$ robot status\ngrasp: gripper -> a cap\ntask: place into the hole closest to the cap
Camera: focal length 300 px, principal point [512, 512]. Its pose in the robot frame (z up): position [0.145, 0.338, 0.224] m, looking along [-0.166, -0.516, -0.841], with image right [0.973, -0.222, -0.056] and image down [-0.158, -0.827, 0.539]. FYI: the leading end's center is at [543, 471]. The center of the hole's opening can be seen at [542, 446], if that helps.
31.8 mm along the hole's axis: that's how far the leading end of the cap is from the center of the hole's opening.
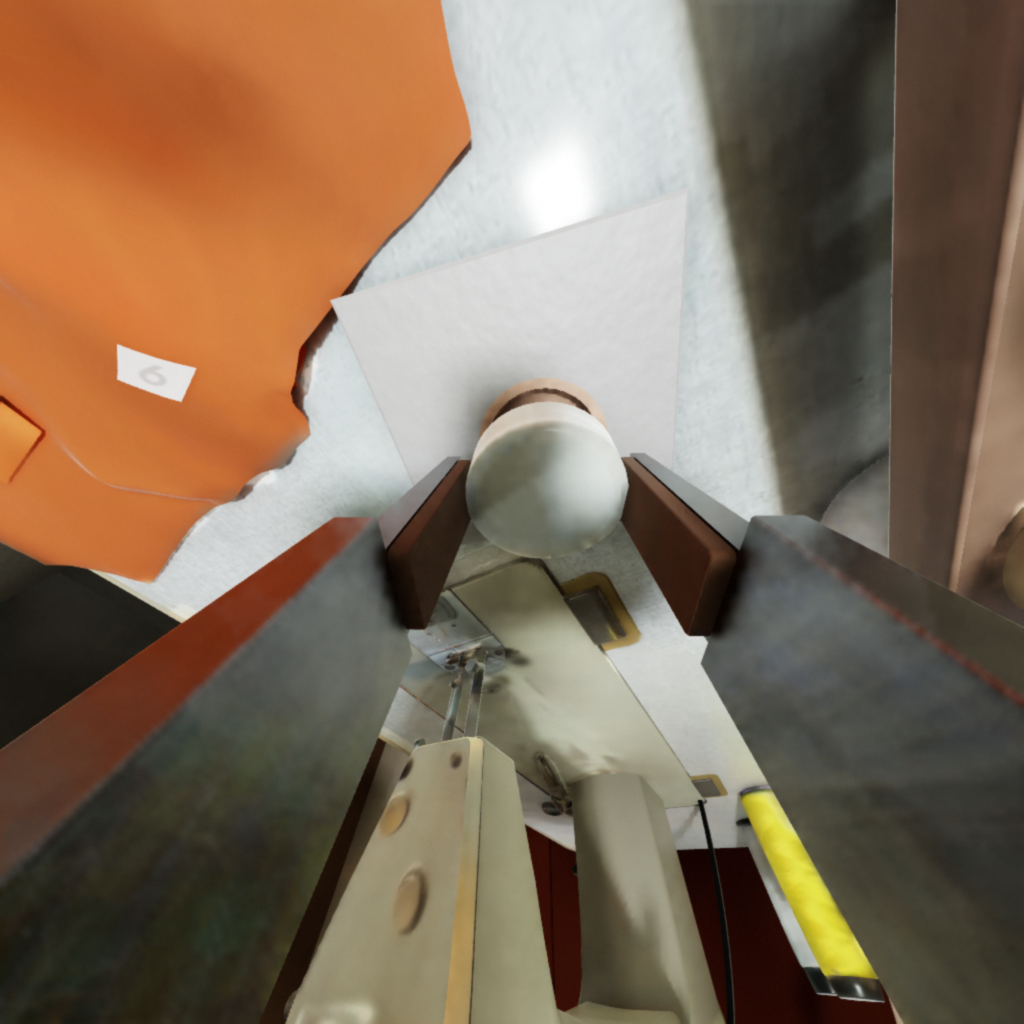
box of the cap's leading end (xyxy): [473, 400, 615, 524]
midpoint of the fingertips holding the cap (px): [543, 484]
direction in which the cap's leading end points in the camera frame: [0.04, -0.62, 0.78]
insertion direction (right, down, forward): [0.06, -0.54, 0.84]
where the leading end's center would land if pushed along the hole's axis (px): [540, 436]
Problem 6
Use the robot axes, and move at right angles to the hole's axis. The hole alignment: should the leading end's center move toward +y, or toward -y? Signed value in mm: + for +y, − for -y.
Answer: -4
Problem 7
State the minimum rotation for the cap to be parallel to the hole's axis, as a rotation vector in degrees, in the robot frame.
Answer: [-6, 1, 0]
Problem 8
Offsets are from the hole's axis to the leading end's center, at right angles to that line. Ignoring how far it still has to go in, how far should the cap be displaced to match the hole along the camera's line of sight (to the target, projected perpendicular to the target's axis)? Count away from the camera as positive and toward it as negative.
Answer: +4 mm
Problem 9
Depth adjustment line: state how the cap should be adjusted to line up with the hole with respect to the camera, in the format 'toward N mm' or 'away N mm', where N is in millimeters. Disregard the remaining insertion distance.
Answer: away 4 mm
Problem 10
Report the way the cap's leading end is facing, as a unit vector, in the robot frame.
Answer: [0.01, 0.10, -0.99]
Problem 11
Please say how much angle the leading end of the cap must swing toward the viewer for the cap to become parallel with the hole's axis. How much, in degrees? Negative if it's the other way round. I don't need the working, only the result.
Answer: -6
